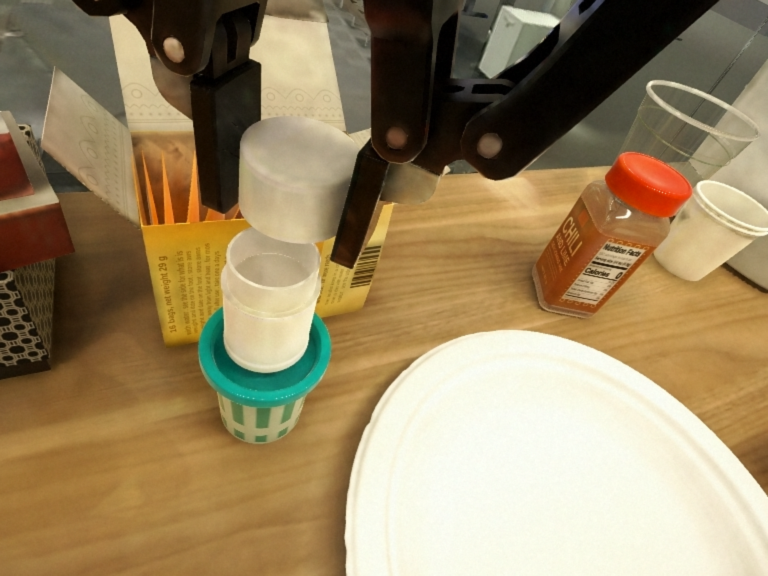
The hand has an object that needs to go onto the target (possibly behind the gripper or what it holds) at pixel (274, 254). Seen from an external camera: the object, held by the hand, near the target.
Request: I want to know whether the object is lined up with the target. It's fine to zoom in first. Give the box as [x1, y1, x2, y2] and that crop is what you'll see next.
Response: [160, 70, 400, 310]
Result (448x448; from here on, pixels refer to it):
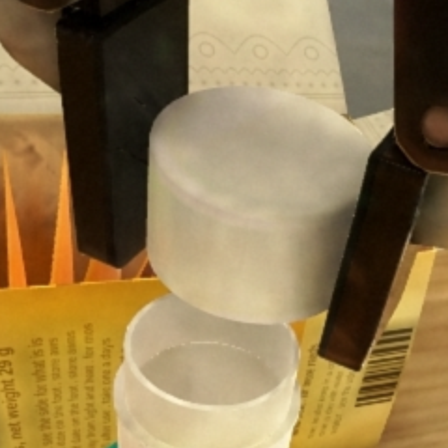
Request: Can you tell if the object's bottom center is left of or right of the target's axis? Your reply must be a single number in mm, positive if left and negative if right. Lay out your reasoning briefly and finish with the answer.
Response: Bottom at (254, 252), target at (214, 344)
Gap along the axis ≈ 19.6 mm
Pushed straight on, it lands at (244, 340)
Its miss has a component of 30.0 px right
Scale that way ≈ 5.89 px/mm
Offset = 30.0 / 5.89 = 5.1 mm
=> -5.1
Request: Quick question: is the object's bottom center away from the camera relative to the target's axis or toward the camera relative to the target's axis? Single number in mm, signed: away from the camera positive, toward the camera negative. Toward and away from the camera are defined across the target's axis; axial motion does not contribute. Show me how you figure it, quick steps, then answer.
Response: Bottom at (254, 252), target at (214, 344)
Gap along the axis ≈ 19.6 mm
Pushed straight on, it lands at (244, 340)
Its miss has a component of 6.5 px away from the camera
Scale that way ≈ 4.01 px/mm
Offset = 6.5 / 4.01 = 1.6 mm
=> 1.6
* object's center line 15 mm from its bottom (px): (264, 172)
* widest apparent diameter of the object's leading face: 211 px
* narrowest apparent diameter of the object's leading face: 132 px
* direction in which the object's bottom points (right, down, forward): [-0.24, 0.65, 0.72]
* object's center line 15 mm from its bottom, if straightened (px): (264, 171)
